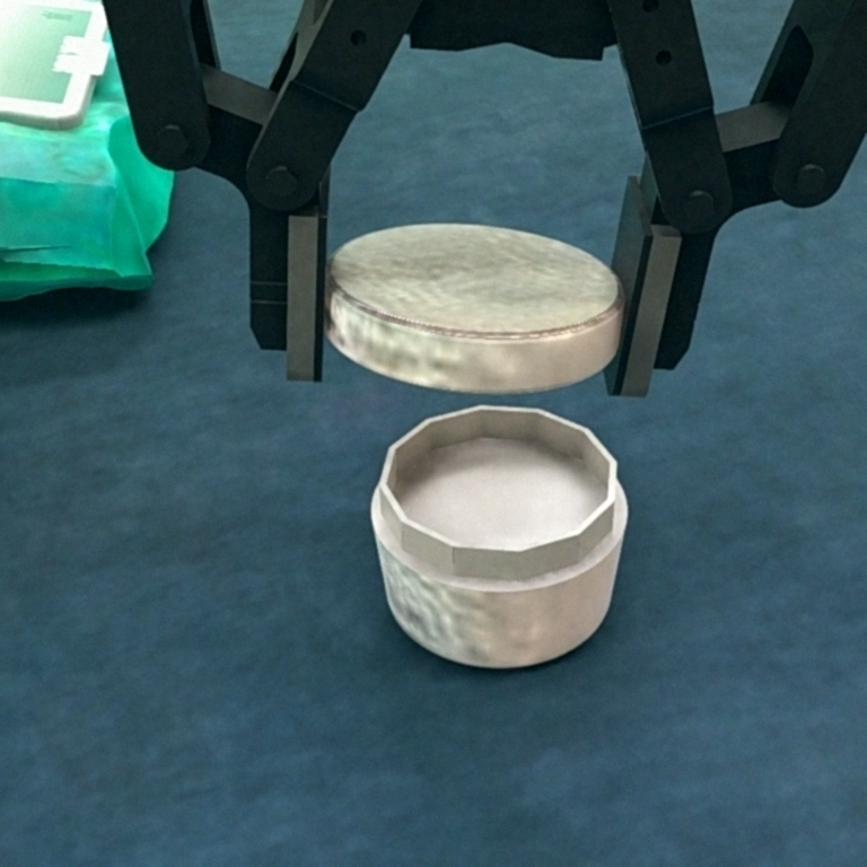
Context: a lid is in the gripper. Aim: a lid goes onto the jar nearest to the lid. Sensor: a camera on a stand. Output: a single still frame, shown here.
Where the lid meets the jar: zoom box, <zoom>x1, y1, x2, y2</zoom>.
<zoom>210, 210, 750, 750</zoom>
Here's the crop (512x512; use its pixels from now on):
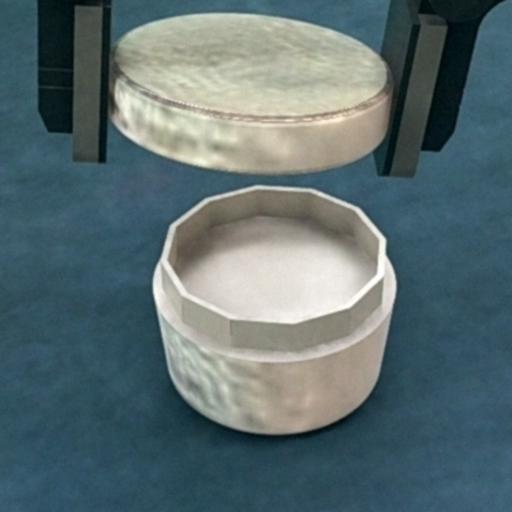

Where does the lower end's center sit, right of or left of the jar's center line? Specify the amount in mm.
6 mm left

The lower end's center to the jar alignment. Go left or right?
Right

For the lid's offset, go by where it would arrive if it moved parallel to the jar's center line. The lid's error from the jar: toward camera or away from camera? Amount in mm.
Toward camera, 6 mm.

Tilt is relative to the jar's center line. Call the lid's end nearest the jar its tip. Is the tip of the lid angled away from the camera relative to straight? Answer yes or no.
no

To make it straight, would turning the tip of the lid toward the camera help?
No

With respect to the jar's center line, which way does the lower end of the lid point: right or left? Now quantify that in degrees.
5° left

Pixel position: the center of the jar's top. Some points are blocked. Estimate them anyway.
(273, 250)

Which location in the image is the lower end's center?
(246, 114)

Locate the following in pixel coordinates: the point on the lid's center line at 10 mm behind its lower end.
(250, 68)

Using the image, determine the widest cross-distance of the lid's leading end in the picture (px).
281

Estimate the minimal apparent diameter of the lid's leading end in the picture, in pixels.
114

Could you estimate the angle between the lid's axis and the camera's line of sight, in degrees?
66

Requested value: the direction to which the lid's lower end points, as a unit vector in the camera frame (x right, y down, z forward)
[-0.07, 0.88, 0.47]

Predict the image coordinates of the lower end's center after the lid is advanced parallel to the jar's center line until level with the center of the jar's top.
(248, 267)

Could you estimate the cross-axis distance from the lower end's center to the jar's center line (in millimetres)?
8
